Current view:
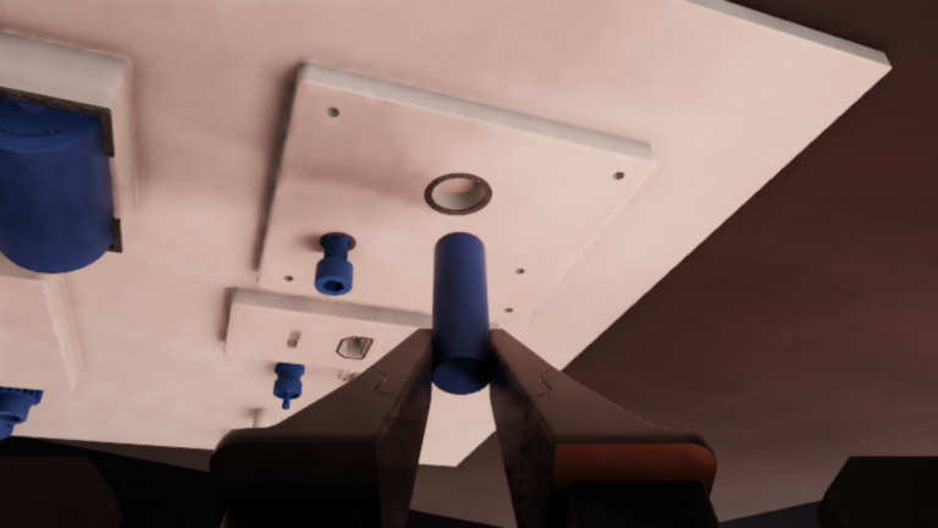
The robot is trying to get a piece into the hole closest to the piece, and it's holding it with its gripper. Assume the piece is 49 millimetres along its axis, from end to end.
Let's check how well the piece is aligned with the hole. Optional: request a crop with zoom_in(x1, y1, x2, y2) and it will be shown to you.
zoom_in(270, 168, 630, 528)
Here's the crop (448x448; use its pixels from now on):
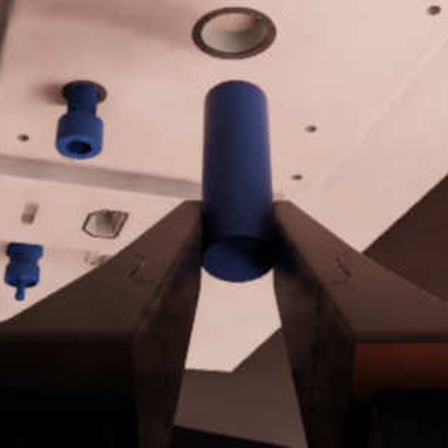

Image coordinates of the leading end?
(236, 102)

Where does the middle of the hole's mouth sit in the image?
(234, 34)

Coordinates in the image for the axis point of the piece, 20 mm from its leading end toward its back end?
(236, 160)

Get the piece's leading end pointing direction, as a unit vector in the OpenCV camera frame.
[-0.01, -0.69, 0.72]

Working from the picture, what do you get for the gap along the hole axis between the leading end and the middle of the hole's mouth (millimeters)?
19.9 mm

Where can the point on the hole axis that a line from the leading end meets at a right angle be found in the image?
(236, 97)

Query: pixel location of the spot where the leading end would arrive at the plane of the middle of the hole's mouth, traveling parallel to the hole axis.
(233, 39)

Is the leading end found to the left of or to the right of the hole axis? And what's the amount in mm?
left, 0.2 mm

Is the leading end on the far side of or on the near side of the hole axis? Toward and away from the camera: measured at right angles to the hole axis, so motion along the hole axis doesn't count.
far side

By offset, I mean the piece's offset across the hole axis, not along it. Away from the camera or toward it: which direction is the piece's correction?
Toward the camera.

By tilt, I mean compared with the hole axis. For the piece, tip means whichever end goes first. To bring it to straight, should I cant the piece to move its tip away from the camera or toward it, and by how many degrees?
Tip toward the camera, 13°

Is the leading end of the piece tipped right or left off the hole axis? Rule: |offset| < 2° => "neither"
neither

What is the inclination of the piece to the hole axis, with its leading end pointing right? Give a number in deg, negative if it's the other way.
1
